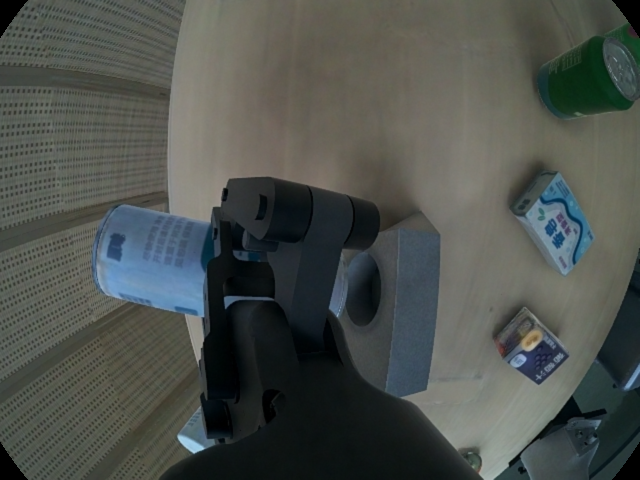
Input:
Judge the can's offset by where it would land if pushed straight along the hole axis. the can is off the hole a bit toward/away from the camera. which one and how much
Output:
toward, 13.8 mm

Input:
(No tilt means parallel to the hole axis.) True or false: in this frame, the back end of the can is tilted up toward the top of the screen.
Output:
True
